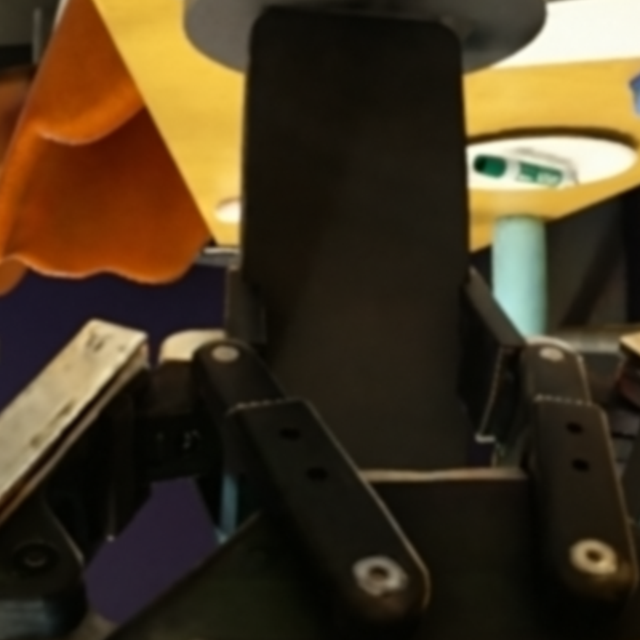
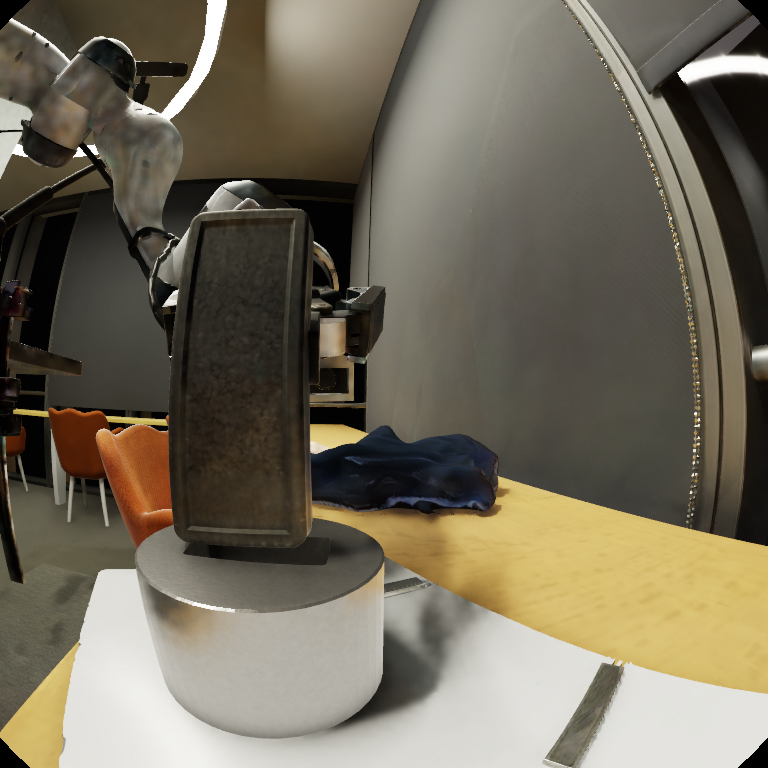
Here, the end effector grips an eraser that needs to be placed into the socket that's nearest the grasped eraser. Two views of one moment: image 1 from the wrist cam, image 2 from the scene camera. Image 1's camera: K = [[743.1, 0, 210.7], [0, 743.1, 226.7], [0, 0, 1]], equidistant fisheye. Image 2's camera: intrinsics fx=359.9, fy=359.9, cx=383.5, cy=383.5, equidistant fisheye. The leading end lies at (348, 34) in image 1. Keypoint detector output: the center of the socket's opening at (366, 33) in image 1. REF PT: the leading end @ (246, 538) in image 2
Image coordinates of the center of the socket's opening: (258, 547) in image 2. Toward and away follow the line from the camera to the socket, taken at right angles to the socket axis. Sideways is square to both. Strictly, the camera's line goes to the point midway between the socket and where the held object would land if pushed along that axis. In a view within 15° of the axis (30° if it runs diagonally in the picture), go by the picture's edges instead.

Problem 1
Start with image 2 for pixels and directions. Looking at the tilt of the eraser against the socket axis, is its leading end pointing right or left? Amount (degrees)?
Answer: Right, 1°
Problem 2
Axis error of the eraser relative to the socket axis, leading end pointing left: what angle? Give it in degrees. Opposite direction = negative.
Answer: -1
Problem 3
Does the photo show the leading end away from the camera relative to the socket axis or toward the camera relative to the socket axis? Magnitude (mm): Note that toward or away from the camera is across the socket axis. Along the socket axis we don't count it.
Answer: Away, 4.2 mm
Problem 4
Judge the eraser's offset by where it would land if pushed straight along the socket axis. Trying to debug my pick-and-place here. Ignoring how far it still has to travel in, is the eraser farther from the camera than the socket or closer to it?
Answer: Farther
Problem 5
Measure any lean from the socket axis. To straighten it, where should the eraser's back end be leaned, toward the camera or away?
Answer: It should be leaned toward the camera.
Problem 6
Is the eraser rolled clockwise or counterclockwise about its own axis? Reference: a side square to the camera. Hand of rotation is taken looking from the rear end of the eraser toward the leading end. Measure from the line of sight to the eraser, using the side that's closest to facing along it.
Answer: Clockwise
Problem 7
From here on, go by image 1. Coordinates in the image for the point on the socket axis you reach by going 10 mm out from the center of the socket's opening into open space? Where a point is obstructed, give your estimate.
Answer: (367, 69)
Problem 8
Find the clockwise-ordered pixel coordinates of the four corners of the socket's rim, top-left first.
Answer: (267, 4), (483, 19), (447, 58), (256, 48)
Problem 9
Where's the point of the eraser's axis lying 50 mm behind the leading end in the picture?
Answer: (350, 229)
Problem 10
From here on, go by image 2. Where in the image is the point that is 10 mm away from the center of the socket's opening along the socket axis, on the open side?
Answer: (257, 522)
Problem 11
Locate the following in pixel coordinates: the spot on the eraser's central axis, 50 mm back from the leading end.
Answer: (241, 410)
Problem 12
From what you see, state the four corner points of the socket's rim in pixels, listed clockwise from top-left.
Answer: (178, 553), (204, 529), (330, 537), (329, 565)
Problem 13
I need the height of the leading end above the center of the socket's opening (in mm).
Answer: 2.1 mm
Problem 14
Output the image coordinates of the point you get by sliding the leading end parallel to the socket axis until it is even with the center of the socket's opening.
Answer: (246, 543)
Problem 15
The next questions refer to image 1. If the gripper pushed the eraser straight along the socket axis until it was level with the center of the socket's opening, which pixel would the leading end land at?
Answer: (348, 27)
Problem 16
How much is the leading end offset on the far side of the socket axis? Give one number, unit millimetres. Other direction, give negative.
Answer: -4.1
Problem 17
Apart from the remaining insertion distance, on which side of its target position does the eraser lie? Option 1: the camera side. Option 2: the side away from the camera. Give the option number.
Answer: 1
